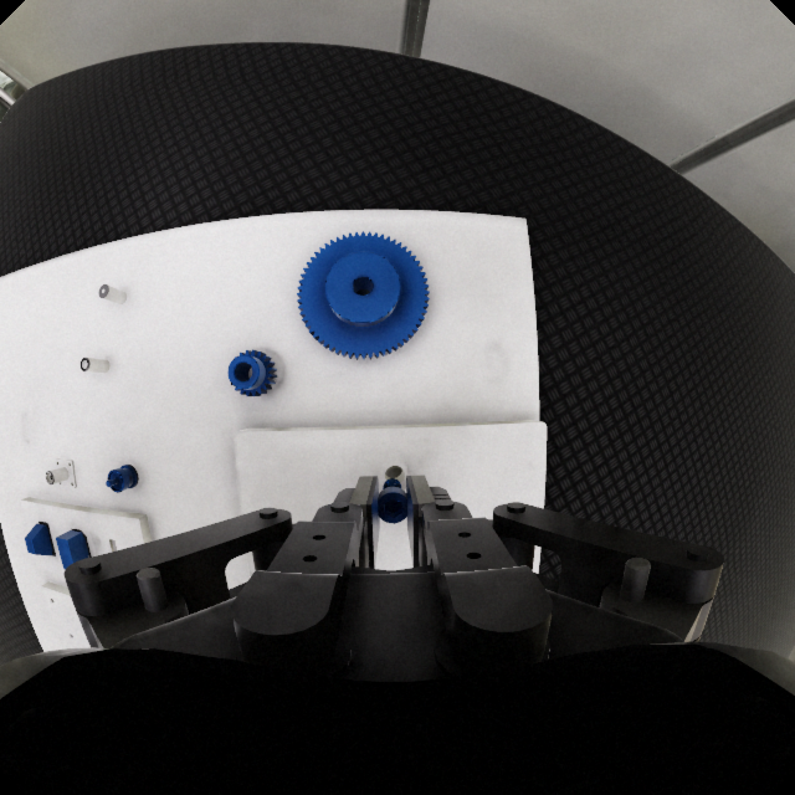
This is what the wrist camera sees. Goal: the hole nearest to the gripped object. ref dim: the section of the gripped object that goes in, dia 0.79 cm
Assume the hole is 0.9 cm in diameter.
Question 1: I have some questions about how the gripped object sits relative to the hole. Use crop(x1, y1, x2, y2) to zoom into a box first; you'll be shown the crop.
crop(340, 420, 470, 550)
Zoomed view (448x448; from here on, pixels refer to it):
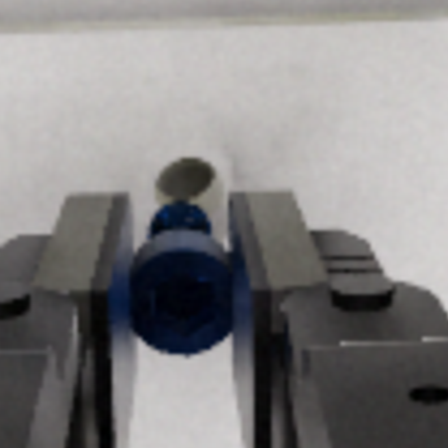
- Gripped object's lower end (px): x=180, y=229
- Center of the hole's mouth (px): x=189, y=191
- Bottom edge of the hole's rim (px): x=189, y=223
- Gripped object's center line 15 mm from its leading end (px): x=181, y=266
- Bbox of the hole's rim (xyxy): [155, 158, 223, 223]
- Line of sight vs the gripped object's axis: 17°
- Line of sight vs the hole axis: 14°
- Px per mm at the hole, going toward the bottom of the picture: 7.3

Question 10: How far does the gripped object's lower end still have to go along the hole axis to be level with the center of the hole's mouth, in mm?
Unclear from nearly end-on: probably 0 to 16 mm. A look from the side would help.
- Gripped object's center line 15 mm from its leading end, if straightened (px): x=188, y=262
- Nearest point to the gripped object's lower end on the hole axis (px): x=194, y=206
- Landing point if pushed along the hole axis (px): x=175, y=212

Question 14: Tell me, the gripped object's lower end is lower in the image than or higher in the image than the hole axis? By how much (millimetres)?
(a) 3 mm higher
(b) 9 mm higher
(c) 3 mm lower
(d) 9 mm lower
c

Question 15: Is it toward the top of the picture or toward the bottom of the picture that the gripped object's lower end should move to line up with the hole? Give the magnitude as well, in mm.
3 mm up

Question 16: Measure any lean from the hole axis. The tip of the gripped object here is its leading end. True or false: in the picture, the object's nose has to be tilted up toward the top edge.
False
